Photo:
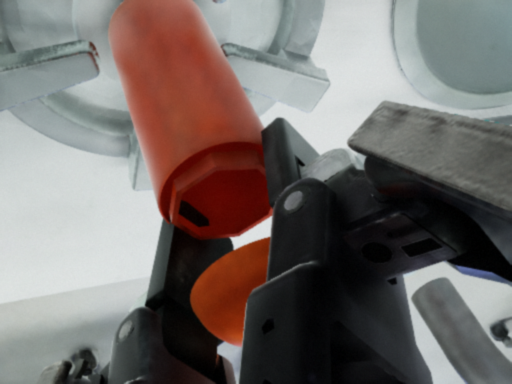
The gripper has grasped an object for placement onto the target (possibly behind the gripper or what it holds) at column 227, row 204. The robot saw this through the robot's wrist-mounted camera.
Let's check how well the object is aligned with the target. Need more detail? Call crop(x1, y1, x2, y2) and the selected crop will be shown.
crop(150, 90, 410, 350)
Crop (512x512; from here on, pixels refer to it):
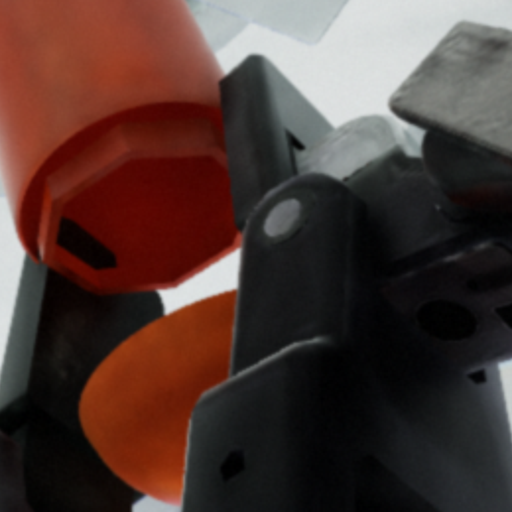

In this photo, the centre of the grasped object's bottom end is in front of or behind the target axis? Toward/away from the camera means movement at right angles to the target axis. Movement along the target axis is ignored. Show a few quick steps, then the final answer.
Leading end at [225, 373], target at [153, 225]
Gap along the axis ≈ 22.3 mm
Pushed straight on, it lands at [177, 231]
Its miss has a component of 13.4 px away from the viewer
Scale that way ≈ 4.75 px/mm
Offset = 13.4 / 4.75 = 2.8 mm
=> behind

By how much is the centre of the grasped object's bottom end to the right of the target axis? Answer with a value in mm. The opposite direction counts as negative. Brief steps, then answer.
Leading end at [225, 373], target at [153, 225]
Gap along the axis ≈ 22.3 mm
Pushed straight on, it lands at [177, 231]
Its miss has a component of 21.0 px to the right
Scale that way ≈ 7.71 px/mm
Offset = 21.0 / 7.71 = 2.7 mm
=> +2.7

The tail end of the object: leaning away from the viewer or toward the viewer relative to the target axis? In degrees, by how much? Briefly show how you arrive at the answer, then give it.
If it were straight, the object would be seen about 60° from end-on
It's seen about 62° from end-on
Its tail end leans 62 - 60 = 2° away from the viewer, so its leading end points toward the viewer
=> away, 2 degrees

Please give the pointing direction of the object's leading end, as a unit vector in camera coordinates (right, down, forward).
[-0.28, -0.74, 0.61]

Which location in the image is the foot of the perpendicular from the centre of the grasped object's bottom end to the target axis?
[199, 369]
